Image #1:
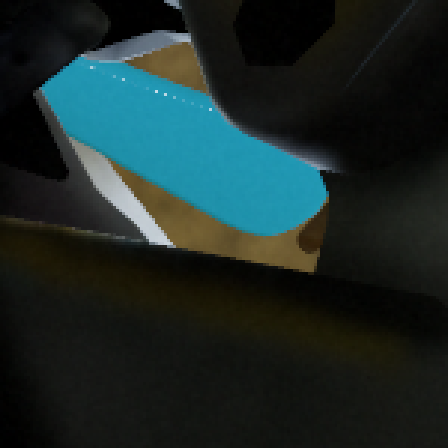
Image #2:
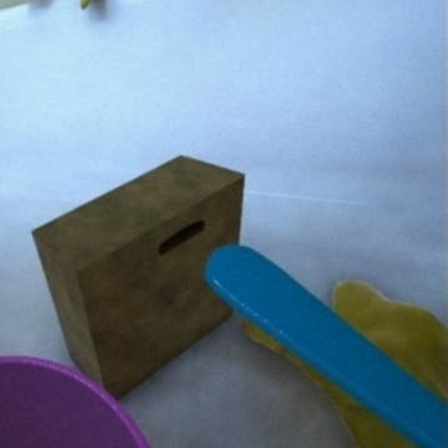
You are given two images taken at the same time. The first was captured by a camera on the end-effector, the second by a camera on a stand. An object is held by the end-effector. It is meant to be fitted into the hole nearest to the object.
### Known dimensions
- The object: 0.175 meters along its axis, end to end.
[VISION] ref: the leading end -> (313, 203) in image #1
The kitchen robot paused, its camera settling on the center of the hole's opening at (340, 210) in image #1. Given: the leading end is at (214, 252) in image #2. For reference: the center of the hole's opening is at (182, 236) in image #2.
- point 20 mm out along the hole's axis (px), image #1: (300, 200)
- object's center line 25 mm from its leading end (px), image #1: (230, 165)
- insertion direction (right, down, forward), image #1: [0.56, 0.19, 0.81]
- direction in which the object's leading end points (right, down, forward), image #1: [0.72, 0.34, 0.60]
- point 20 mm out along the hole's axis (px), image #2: (227, 260)
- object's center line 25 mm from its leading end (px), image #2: (280, 303)
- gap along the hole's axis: 14.9 mm
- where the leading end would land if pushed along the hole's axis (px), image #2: (181, 235)
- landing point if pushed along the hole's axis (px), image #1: (342, 210)
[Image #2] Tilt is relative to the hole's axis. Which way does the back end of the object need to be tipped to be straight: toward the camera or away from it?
The back end needs to be tipped toward the camera.
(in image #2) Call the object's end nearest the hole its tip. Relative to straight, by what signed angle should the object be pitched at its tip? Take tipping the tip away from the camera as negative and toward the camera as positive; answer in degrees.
-14.3°
